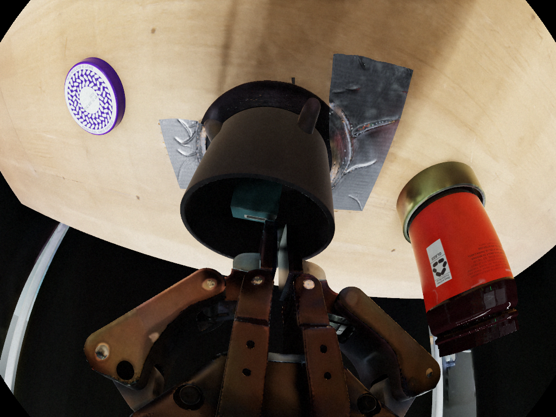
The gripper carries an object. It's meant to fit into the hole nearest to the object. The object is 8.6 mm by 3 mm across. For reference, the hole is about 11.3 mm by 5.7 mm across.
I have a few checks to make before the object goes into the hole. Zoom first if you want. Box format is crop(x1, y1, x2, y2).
crop(230, 150, 340, 260)
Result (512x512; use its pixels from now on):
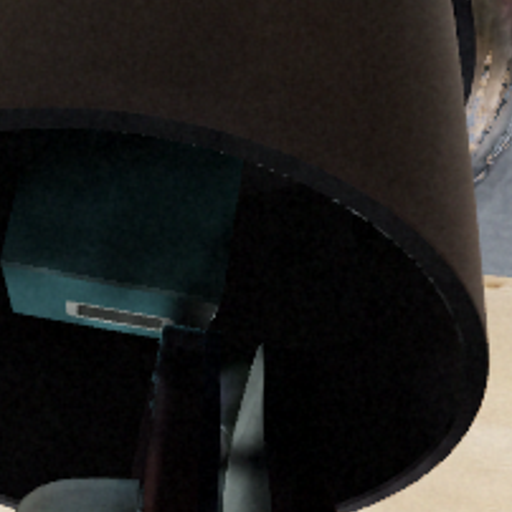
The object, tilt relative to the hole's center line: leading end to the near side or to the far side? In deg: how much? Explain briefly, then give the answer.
Leading end at [222, 346]
10 mm back along its center line: [212, 420]
If it were straight, that would be at [211, 420]
The difference has a component of 0.1 px to the near side
At about 1.41 px/mm, that's 0.1 / 1.41 = 0.1 mm
Its tail end leans asin(0.1 / 10) = 1° that way, so its leading end points to the far side
Final answer: 1° to the far side
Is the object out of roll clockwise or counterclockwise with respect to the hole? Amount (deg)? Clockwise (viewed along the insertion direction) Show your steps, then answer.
Across its leading end, its midline runs from [197, 340] to [247, 352]
Matched to the hole, that would run from [195, 341] to [249, 350]
So it's rolled about 14° clockwise
Final answer: 14° clockwise
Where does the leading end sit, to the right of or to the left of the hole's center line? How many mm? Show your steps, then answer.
Leading end at [222, 346], hole at [119, 317]
Gap along the axis ≈ 1.4 mm
Pushed straight in, it lands at [224, 335]
Its miss has a component of 106.7 px right
Scale that way ≈ 7.64 px/mm
Offset = 106.7 / 7.64 = 14.0 mm
Final answer: 14.0 mm right
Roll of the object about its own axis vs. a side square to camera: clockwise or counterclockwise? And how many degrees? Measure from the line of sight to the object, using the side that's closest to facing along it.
19° clockwise
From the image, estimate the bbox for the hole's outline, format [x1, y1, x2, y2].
[76, 303, 163, 330]
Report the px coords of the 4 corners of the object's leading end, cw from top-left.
[193, 342], [201, 338], [251, 349], [243, 354]
